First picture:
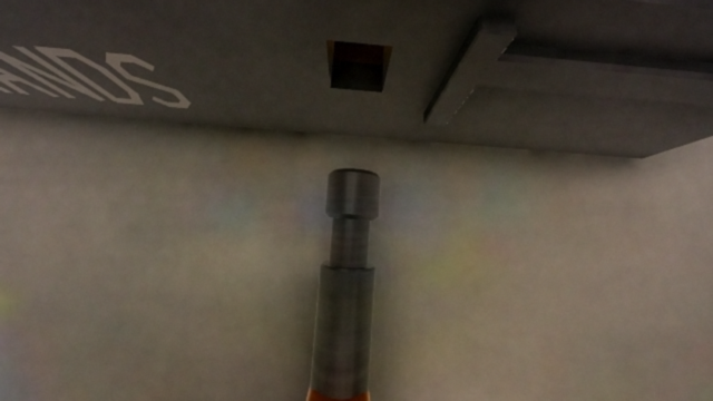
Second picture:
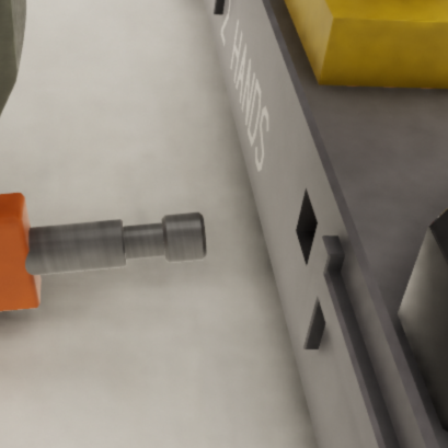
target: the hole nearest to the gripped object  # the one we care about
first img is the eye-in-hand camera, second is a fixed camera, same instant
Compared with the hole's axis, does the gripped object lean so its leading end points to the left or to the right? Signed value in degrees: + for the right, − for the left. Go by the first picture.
0
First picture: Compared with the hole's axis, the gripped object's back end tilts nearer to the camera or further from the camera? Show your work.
If it were straight, the gripped object would be seen about 70° from end-on
It's seen about 78° from end-on
Its back end leans 78 - 70 = 8° further from the camera, so its leading end points nearer to the camera
Answer: Further
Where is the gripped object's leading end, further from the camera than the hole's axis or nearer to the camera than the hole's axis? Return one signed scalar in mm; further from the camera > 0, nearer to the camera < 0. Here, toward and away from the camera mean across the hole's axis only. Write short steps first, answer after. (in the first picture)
The first picture: leading end at [354, 174], hole at [357, 69]
The second picture: leading end at [204, 235], hole at [306, 226]
Let g be the gap along the axis, d the offset away from the first picture's camera, and s the offset to the right in the first picture
s ≈ 0.6 mm
In the first picture it looks 13.6 mm out along the axis: 0.73 g + 0.68 d - 0.01 s = 13.6
In the second picture it looks 1.6 mm across the axis (down is positive): 0.79 d + 0.62 s = 1.6
Solving: g = 17.2 mm, d = 1.6 mm
Answer: 1.6
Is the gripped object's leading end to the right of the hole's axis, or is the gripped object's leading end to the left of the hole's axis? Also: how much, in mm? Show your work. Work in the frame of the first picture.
Leading end at [354, 174], hole at [357, 69]
Gap along the axis ≈ 17.1 mm
Pushed straight in, it lands at [361, 76]
Its miss has a component of 3.7 px to the right
Scale that way ≈ 6.12 px/mm
Offset = 3.7 / 6.12 = 0.6 mm
Answer: Right, 0.6 mm
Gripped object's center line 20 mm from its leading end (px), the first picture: [344, 312]
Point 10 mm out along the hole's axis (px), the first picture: [354, 125]
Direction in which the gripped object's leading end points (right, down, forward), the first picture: [0.07, -0.99, 0.10]
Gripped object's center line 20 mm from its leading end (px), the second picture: [83, 246]
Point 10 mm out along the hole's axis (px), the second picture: [247, 226]
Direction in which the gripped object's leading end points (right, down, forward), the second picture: [1.00, -0.09, 0.00]
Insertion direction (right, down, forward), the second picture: [1.00, 0.00, 0.09]
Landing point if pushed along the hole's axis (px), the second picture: [305, 236]
